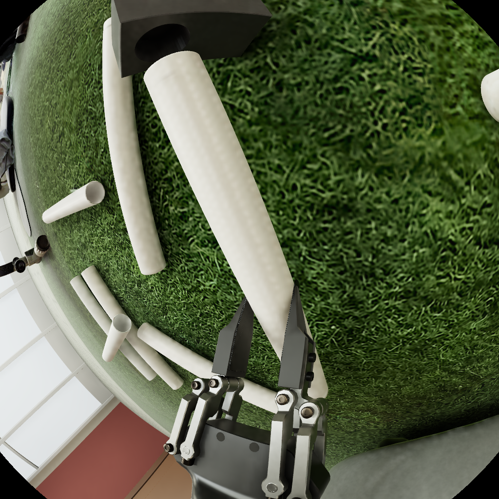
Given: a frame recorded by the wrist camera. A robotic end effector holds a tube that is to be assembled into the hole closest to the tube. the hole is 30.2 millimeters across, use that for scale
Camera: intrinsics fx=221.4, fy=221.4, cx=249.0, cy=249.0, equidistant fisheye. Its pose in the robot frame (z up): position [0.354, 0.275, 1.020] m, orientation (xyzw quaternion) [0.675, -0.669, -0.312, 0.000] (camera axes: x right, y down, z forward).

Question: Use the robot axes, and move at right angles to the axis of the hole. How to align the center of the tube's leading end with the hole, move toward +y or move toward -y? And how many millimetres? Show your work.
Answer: Move to the right ≈ 0.4 mm, along [0.27, -0.79, -0.55]
Move further from the camera ≈ 0.5 mm, along [-0.18, 0.52, -0.83]
y: 0.4 × -0.79 + 0.5 × 0.52 = -0.1 mm
So: 0.1 mm -y

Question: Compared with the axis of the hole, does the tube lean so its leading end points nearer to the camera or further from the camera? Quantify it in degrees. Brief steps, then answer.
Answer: If it were straight, the tube would be seen about 54° from end-on
It's seen about 62° from end-on
Its back end leans 62 - 54 = 8° further from the camera, so its leading end points nearer to the camera
So: 8° nearer

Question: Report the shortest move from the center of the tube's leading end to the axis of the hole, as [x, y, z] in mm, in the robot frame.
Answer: [0.0, -0.1, -0.7]

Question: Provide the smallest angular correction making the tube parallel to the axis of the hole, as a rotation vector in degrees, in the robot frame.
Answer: [-2, 7, 3]

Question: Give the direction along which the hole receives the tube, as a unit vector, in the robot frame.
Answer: [0.95, 0.32, 0.00]

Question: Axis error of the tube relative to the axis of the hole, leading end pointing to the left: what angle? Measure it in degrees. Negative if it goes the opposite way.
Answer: +1

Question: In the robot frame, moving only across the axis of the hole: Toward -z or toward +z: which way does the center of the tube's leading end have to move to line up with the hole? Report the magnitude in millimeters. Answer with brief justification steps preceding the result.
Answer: Move to the right ≈ 0.4 mm, along [0.27, -0.79, -0.55]
Move further from the camera ≈ 0.5 mm, along [-0.18, 0.52, -0.83]
z: 0.4 × -0.55 + 0.5 × -0.83 = -0.6 mm
So: 0.6 mm -z

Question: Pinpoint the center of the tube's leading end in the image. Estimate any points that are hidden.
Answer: (171,68)

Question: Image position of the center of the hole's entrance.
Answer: (162,43)

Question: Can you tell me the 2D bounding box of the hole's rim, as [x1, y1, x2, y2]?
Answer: [134, 23, 190, 61]

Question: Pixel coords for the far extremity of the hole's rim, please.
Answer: (168,57)

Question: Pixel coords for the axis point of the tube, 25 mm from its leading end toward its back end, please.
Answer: (189,107)

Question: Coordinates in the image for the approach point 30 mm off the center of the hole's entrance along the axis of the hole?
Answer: (178,82)

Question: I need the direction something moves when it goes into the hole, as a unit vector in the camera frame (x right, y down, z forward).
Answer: [-0.37, -0.89, -0.27]

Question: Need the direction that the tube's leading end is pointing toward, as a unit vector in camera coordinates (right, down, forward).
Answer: [-0.37, -0.84, -0.40]

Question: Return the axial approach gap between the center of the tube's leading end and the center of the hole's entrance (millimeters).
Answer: 19.9

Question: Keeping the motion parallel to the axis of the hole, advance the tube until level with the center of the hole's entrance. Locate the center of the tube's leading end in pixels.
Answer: (161,43)

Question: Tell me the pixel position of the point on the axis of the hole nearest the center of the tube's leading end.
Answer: (172,68)

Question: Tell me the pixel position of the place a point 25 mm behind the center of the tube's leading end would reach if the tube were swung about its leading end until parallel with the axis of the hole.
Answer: (187,105)
